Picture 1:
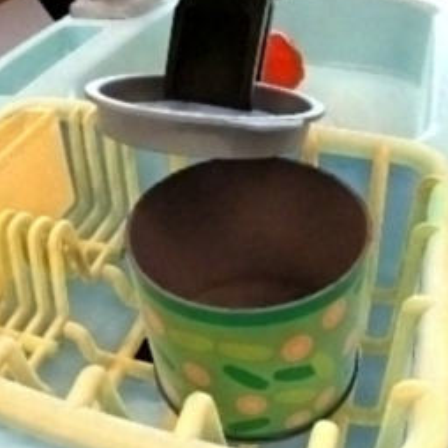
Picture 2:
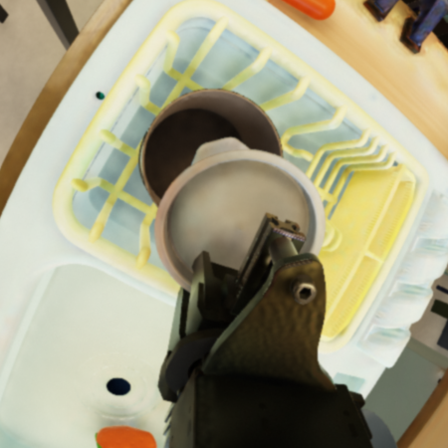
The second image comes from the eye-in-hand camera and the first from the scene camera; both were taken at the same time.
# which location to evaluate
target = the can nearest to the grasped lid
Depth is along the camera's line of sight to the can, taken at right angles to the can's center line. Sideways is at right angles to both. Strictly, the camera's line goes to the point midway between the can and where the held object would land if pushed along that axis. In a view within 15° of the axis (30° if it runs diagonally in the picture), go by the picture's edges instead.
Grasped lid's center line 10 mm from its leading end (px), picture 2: (241, 236)
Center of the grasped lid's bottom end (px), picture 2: (239, 225)

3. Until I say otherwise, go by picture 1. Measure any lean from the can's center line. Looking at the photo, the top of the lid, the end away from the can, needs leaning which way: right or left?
left

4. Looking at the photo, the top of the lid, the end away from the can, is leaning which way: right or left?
right
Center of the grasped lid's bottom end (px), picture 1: (201, 128)
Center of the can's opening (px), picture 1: (247, 220)
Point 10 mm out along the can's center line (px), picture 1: (245, 188)
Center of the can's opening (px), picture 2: (215, 161)
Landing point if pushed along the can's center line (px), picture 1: (205, 172)
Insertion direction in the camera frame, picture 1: [-0.08, 0.78, 0.63]
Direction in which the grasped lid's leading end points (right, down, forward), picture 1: [-0.17, 0.92, 0.36]
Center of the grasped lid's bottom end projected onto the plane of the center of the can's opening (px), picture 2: (230, 219)

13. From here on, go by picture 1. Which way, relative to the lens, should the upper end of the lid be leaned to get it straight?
Toward the lens
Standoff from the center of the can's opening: 14.2 mm

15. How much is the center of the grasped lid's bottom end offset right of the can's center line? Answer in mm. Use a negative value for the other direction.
-10.4

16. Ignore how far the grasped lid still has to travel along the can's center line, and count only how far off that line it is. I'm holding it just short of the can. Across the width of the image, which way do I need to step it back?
To the right.
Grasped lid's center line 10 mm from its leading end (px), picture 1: (205, 92)

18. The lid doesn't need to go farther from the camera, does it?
No, it doesn't.

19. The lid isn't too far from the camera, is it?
Yes, it is.

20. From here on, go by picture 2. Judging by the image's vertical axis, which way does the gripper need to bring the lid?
Up

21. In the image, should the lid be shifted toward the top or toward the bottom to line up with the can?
Toward the top
